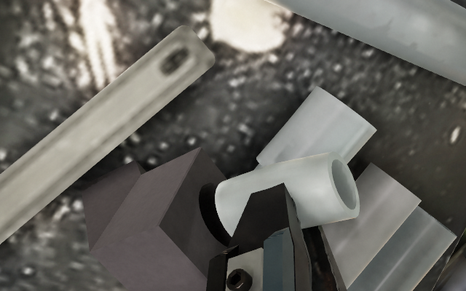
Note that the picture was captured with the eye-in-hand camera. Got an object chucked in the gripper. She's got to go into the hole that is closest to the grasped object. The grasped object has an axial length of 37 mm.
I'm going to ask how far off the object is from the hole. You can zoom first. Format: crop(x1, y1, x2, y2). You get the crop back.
crop(170, 31, 430, 291)
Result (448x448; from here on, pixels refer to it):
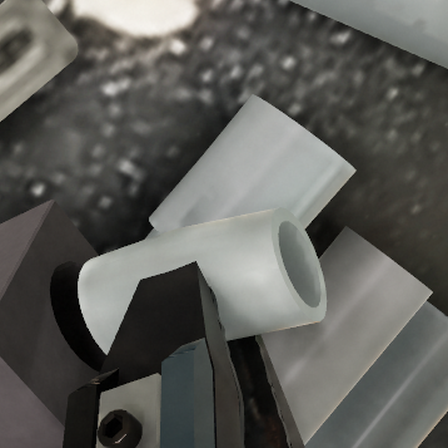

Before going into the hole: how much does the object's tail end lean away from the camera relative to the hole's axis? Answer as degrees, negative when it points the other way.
-1

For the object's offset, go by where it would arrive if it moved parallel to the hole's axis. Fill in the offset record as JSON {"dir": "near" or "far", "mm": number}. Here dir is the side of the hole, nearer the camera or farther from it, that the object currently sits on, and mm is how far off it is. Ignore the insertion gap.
{"dir": "near", "mm": 1.8}

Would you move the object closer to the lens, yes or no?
No

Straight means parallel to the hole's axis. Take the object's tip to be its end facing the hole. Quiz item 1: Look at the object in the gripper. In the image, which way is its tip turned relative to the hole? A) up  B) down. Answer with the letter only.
A

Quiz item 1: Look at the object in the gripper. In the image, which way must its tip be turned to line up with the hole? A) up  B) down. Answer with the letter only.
B

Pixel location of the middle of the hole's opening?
(90, 318)

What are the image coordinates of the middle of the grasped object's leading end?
(114, 312)

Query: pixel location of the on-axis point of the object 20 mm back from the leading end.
(208, 287)

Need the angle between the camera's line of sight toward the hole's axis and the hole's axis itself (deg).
54

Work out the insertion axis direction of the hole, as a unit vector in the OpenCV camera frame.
[-0.77, 0.35, 0.52]

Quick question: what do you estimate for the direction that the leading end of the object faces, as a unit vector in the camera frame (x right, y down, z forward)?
[-0.79, 0.28, 0.55]

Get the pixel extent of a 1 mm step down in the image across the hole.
5.4

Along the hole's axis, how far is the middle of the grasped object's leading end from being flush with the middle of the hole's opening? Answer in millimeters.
6.6 mm

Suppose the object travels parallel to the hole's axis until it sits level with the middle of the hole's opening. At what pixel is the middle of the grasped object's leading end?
(86, 322)
